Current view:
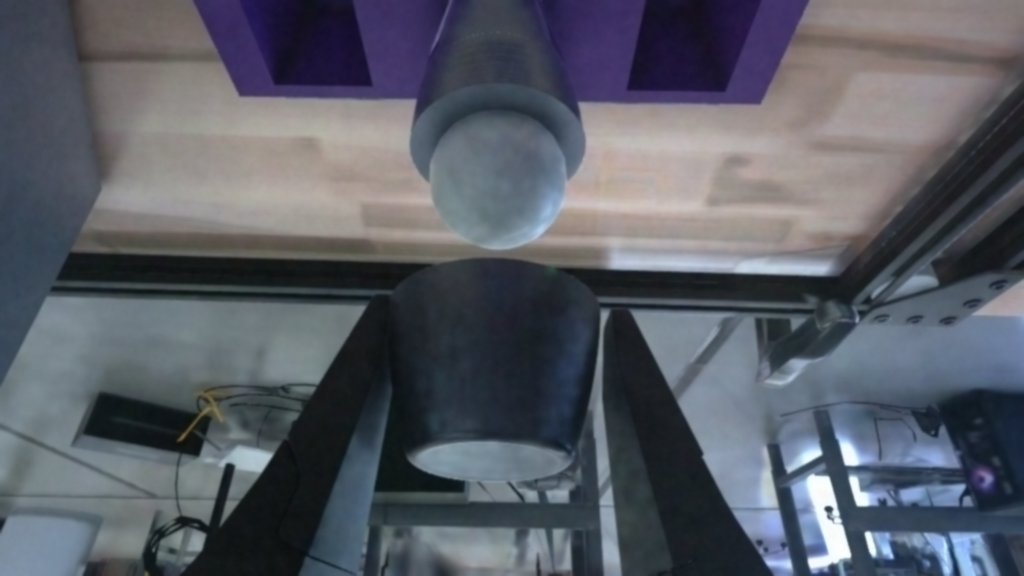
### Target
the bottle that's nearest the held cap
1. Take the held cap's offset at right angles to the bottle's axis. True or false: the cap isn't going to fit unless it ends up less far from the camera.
True
